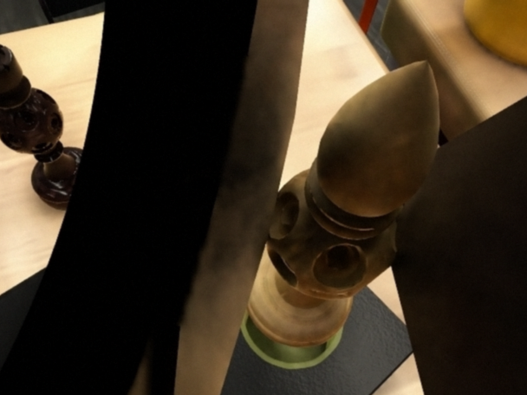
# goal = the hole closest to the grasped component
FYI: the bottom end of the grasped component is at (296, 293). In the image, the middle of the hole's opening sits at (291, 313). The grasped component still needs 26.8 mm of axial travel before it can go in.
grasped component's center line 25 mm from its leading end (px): (311, 265)
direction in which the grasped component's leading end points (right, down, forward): [-0.08, 0.43, 0.90]
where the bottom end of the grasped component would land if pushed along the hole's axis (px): (290, 318)
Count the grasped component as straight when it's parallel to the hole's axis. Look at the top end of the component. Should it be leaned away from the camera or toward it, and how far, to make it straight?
Away from the camera, 2 degrees
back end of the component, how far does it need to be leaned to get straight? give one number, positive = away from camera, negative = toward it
+2°
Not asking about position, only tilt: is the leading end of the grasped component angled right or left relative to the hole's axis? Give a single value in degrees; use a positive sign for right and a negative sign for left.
-4
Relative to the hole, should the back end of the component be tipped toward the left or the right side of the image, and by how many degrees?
Toward the left side, 4 degrees
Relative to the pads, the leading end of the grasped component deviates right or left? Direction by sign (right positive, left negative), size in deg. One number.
0
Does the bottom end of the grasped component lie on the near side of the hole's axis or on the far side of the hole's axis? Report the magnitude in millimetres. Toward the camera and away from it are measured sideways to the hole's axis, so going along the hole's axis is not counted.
2 mm to the near side
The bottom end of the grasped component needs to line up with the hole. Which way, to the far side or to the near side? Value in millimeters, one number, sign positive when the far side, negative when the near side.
2
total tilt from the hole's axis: 5°
